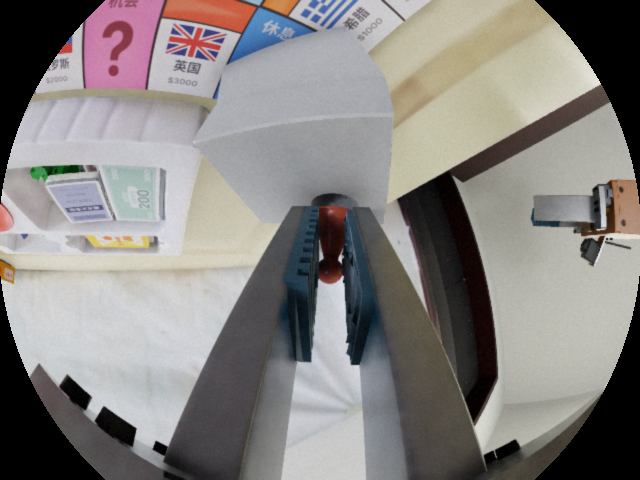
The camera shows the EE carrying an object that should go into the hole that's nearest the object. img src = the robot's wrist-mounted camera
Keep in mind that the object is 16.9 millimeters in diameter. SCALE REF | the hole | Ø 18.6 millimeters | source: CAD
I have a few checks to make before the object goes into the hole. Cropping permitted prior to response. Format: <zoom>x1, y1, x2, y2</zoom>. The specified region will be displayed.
<zoom>250, 140, 420, 310</zoom>
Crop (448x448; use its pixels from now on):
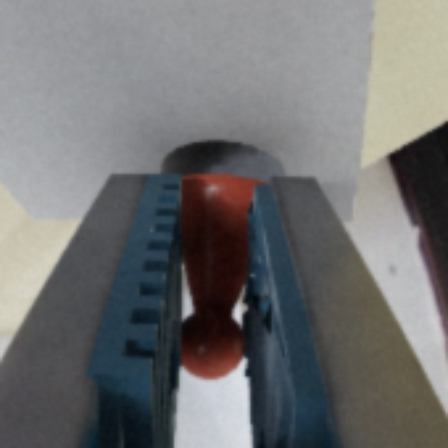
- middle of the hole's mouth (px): [223, 176]
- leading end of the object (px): [223, 191]
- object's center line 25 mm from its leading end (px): [207, 369]
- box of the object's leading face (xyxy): [164, 172, 283, 207]
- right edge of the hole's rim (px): [286, 182]
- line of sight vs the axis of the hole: 59.1 deg
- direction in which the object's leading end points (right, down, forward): [0.10, -0.98, 0.15]
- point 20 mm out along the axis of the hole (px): [211, 305]
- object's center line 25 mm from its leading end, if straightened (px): [207, 365]
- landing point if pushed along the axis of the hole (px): [225, 169]
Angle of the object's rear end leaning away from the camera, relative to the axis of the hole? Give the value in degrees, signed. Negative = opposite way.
13.4
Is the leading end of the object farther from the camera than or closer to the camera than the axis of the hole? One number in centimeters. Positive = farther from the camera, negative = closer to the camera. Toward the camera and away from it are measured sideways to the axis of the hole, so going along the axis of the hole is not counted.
-0.20
